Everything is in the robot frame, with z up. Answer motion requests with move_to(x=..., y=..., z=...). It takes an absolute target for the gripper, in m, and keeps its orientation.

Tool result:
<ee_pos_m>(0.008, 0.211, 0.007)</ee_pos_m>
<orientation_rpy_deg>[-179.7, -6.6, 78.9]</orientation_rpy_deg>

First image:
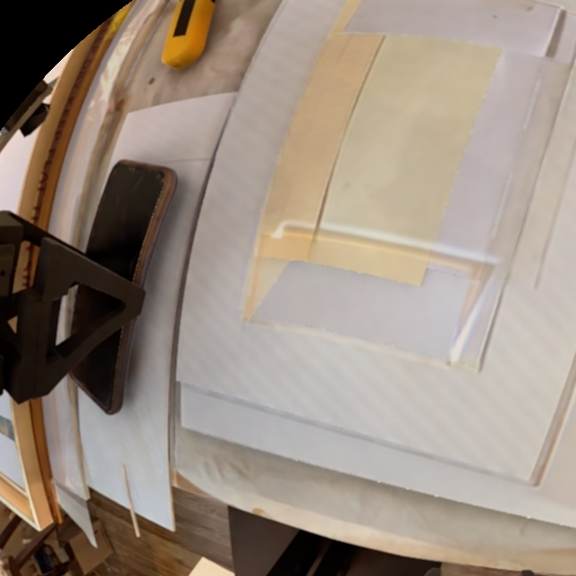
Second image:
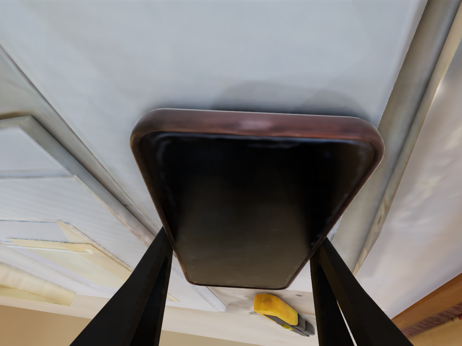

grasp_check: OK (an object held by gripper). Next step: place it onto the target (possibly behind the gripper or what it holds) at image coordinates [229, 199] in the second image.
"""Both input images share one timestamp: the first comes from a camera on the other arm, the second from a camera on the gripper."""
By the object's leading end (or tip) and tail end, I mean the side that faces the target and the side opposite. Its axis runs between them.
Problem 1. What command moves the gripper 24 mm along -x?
move_to(x=-0.016, y=0.211, z=0.007)
